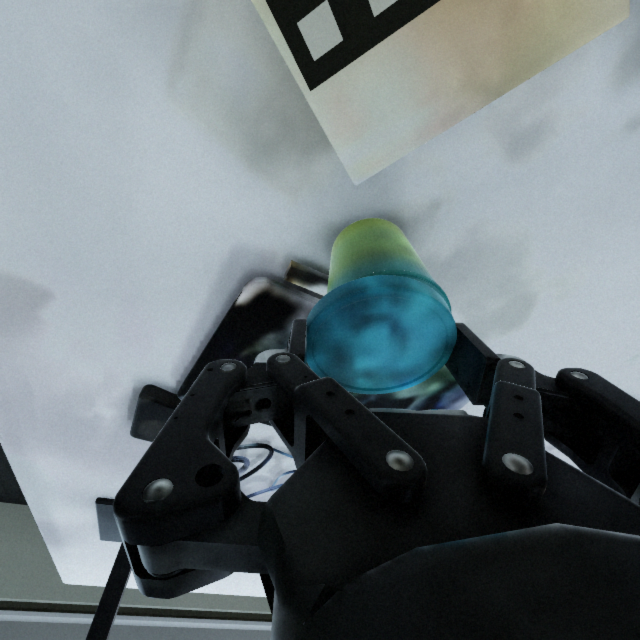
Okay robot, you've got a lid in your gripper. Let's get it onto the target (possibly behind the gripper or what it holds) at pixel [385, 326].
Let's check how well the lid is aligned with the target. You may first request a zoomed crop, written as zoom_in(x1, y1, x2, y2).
zoom_in(250, 140, 500, 390)
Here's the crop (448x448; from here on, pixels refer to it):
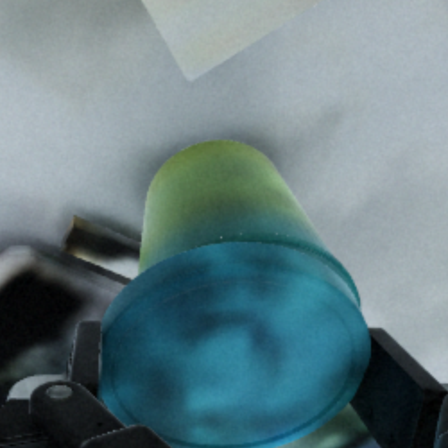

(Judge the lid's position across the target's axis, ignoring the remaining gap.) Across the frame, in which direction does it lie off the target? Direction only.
left

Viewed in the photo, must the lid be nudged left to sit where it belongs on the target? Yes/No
No

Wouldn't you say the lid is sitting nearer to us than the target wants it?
Yes

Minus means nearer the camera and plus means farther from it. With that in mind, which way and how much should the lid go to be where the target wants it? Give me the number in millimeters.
+3.4 mm

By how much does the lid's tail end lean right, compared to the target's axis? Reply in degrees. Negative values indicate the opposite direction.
-0.6

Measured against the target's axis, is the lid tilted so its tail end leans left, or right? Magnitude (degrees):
0.6° left

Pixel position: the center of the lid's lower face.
(226, 350)

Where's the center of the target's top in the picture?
(243, 335)

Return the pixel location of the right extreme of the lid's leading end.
(361, 324)

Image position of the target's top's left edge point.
(131, 357)

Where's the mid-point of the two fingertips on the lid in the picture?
(222, 344)

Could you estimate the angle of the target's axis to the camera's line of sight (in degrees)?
44.5

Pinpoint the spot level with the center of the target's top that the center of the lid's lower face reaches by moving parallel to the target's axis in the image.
(222, 330)

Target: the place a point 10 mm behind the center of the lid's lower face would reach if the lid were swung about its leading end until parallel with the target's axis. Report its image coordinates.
(231, 376)
